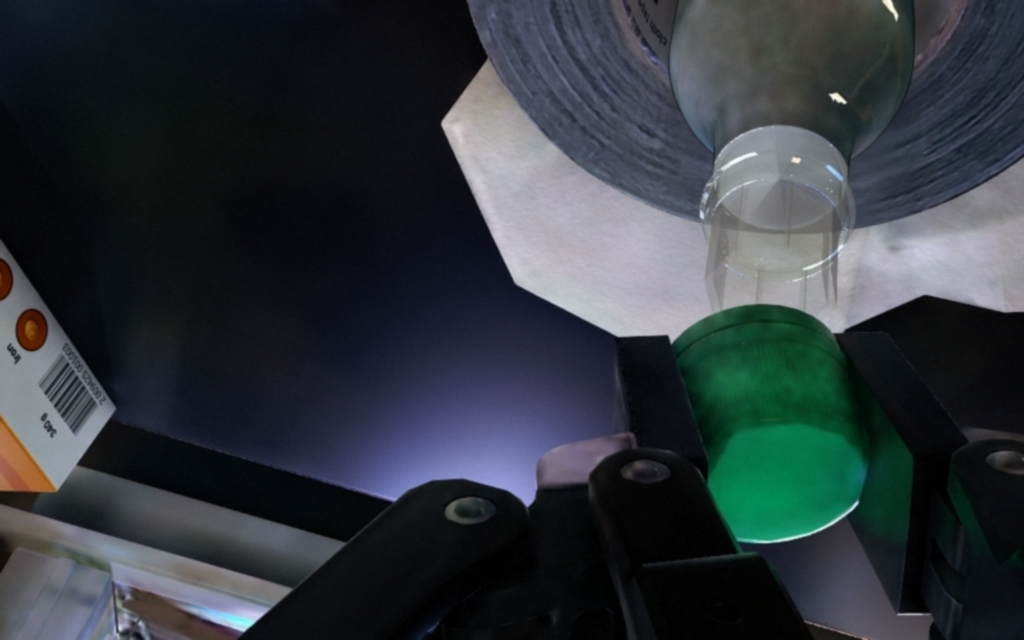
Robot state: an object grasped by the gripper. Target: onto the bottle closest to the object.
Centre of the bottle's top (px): (769, 294)
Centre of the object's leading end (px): (749, 371)
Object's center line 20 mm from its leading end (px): (773, 481)
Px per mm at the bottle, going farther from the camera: 4.6
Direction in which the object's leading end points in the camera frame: [-0.01, -0.67, 0.74]
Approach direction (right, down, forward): [0.20, -0.70, 0.69]
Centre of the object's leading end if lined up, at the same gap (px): (760, 411)
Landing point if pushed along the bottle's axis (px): (760, 254)
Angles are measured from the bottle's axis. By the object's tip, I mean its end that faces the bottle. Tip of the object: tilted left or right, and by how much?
Left by 12°
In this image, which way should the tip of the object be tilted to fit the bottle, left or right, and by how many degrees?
Right, 12 degrees
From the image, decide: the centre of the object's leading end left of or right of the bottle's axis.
Left
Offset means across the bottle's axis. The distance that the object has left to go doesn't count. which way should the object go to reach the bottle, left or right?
right
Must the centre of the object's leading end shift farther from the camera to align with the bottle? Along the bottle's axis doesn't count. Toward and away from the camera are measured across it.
Yes
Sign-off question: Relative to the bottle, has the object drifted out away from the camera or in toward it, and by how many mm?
In toward the camera, 8.2 mm
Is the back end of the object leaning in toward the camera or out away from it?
toward
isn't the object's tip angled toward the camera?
no
